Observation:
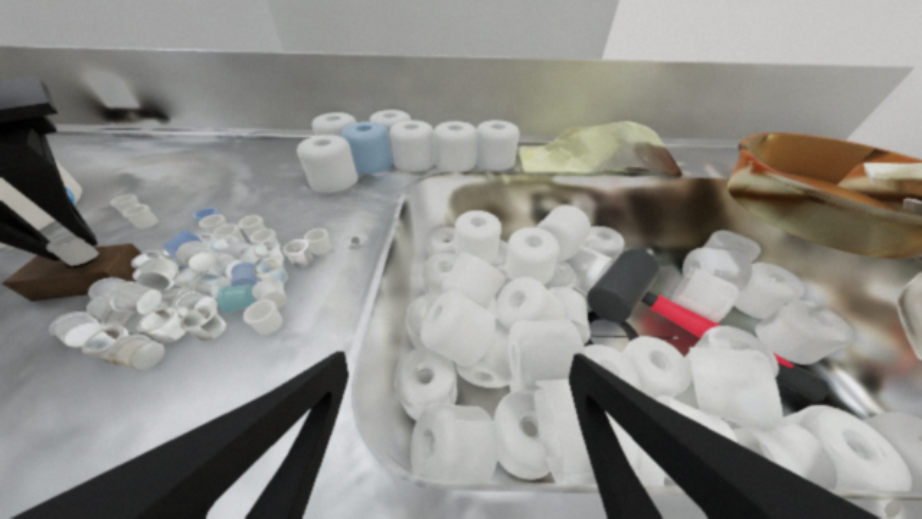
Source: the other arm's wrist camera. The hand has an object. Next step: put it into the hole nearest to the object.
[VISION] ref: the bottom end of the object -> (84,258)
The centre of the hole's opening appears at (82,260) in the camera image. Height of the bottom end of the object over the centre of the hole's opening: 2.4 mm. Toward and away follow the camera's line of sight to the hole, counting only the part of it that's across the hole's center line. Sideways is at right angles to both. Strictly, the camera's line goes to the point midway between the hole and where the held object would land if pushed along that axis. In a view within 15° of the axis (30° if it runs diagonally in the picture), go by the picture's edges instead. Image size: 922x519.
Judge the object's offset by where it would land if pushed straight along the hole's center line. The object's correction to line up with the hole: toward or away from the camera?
Away
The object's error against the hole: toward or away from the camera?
Toward
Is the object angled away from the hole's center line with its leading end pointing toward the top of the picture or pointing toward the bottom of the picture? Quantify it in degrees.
2° down
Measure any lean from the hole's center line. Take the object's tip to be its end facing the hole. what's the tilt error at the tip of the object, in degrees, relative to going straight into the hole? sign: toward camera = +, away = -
+7°
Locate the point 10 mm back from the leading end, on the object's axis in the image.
(72,248)
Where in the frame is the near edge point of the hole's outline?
(87,264)
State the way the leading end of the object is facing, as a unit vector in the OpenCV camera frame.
[0.08, 0.78, 0.63]
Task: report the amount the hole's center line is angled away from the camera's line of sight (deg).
64
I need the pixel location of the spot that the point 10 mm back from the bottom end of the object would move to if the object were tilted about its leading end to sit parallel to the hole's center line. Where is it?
(72,249)
